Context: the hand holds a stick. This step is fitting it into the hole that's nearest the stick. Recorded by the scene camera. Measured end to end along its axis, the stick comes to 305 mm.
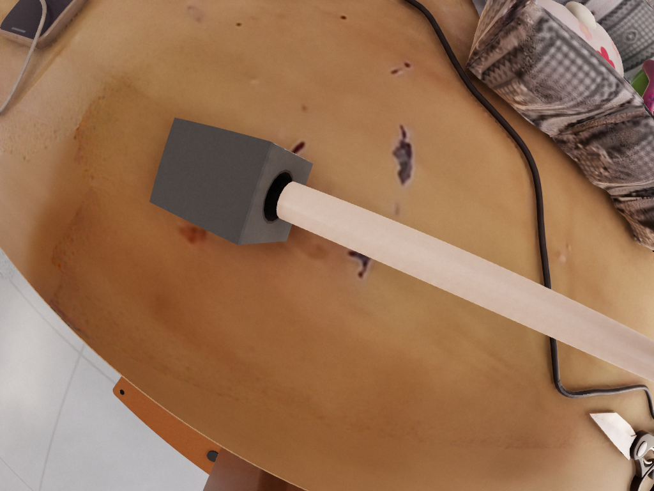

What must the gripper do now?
It's lined up and straight, so push it straight in.
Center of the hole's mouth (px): [278, 197]
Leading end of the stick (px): [287, 200]
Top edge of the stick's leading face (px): [294, 181]
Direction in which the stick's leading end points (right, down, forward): [-0.89, -0.36, 0.28]
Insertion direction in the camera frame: [-0.89, -0.37, 0.27]
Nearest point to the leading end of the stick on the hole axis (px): [286, 200]
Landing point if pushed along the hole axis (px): [279, 197]
